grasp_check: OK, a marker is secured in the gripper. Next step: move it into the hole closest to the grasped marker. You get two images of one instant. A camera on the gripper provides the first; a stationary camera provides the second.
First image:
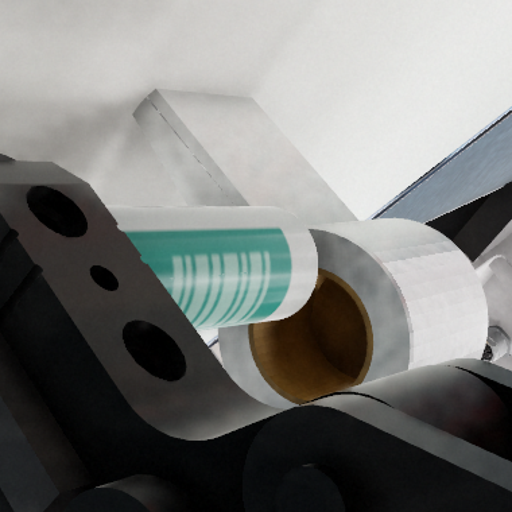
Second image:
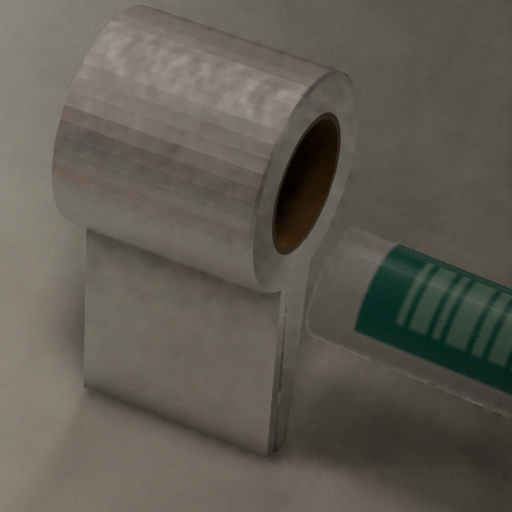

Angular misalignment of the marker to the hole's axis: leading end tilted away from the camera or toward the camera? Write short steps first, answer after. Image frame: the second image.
If it were straight, the marker would be seen about 72° from end-on
It's seen about 75° from end-on
Its tail end leans 75 - 72 = 3° away from the camera, so its leading end points toward the camera
Answer: Toward
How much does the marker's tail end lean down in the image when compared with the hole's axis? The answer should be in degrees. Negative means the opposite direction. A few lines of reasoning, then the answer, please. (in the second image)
Leading end at [331, 280]
20 mm back along its center line: [458, 332]
If it were straight, that would be at [458, 326]
The difference has a component of 5.1 px down in the image
At about 7.05 px/mm, that's 5.1 / 7.05 = 0.7 mm
Its tail end leans asin(0.7 / 20) = 2° that way, so its leading end points up in the image
Answer: +2
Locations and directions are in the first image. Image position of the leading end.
[270, 262]
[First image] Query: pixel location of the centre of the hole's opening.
[308, 336]
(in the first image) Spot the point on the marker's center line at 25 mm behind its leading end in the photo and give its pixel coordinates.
[166, 269]
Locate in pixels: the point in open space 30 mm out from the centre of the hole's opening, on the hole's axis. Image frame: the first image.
[202, 365]
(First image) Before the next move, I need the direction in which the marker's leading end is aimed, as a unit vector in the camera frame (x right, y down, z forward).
[0.62, 0.05, 0.79]
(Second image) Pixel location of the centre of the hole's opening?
[306, 183]
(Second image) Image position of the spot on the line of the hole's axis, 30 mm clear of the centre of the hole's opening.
[497, 250]
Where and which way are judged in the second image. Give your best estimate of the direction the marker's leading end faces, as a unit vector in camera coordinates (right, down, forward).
[-0.86, -0.35, 0.36]
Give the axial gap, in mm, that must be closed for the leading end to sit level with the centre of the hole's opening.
8.0 mm
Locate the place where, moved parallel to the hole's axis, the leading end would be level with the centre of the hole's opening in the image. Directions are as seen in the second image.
[281, 262]
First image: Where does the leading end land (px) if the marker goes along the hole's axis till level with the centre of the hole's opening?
[296, 259]
